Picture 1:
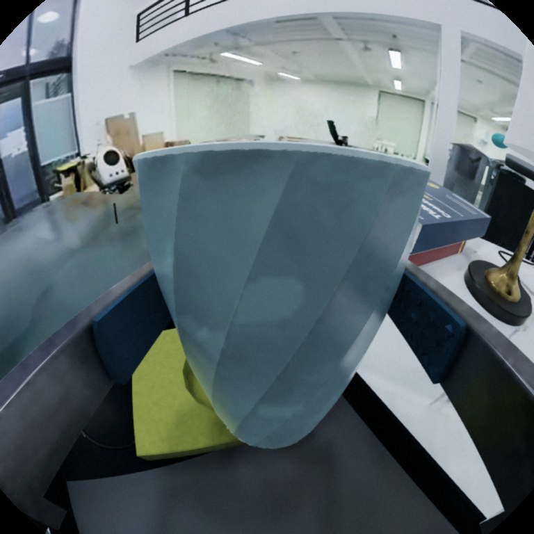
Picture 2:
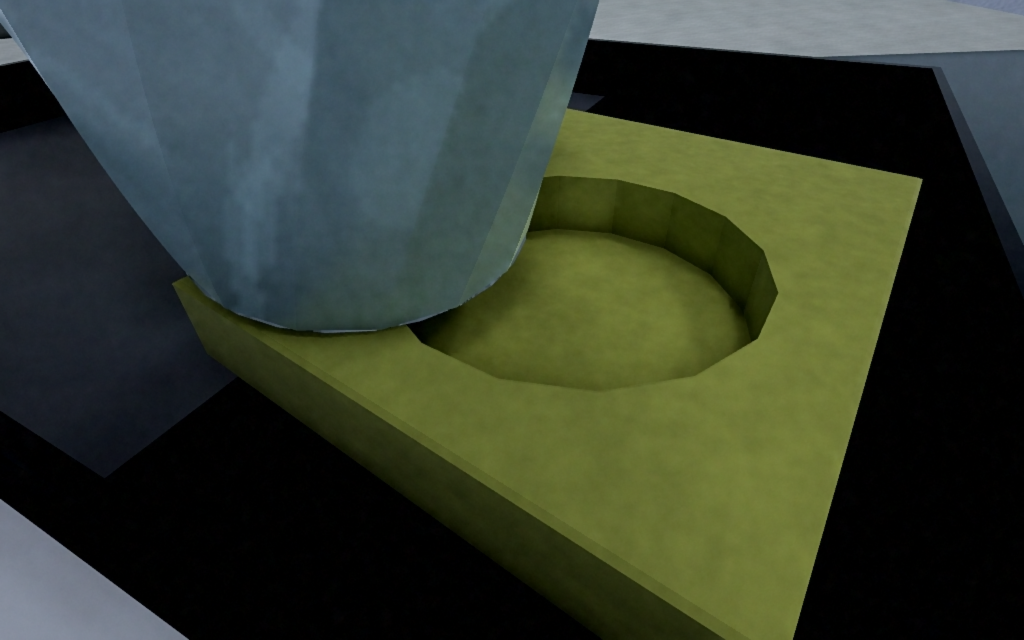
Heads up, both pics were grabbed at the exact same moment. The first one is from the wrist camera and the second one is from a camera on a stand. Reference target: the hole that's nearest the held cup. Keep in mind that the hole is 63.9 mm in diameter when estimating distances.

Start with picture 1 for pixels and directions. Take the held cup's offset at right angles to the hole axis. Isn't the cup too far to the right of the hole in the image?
Yes
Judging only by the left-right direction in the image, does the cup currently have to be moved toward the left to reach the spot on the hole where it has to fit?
Yes
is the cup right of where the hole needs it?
yes
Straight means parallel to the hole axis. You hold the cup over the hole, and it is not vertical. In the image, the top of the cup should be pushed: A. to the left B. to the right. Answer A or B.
A
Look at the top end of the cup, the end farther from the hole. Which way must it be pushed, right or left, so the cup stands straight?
Left
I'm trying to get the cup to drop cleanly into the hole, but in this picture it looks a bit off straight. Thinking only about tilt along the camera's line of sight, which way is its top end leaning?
Away from the camera
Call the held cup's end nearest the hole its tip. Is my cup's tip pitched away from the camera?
No.
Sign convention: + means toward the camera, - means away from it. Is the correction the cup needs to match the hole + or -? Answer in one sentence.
The correction is -.
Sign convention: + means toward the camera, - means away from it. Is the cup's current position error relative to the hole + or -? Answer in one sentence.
The error is +.
